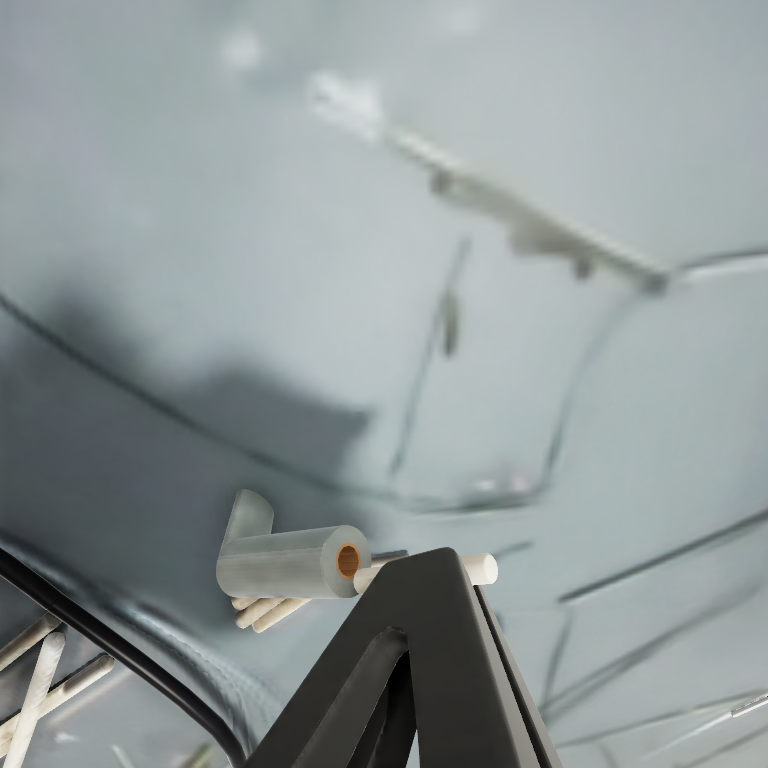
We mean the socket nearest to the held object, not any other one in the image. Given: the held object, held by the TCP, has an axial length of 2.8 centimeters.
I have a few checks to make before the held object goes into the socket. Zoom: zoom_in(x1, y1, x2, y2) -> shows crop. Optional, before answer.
zoom_in(290, 480, 510, 700)
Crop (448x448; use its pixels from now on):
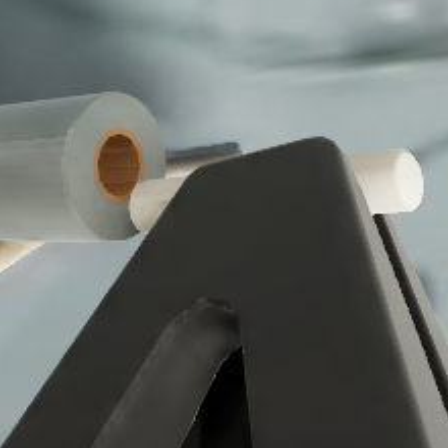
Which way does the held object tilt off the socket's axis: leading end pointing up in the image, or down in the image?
Down
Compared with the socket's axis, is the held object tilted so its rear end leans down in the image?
No
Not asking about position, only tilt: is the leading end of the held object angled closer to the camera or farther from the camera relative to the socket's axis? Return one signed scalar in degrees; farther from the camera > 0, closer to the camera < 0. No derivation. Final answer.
-3
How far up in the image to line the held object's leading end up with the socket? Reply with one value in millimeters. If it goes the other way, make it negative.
3.8
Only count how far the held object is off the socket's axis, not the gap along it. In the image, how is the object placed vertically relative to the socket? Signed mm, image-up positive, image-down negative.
-3.8 mm
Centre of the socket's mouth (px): (119, 164)
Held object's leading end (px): (142, 207)
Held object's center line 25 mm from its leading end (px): (377, 182)
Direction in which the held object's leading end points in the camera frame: [-0.78, 0.31, 0.54]
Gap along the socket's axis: 2.9 mm
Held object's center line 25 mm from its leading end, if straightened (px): (372, 203)
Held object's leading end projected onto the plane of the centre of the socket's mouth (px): (120, 207)
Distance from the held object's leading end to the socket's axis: 3.8 mm
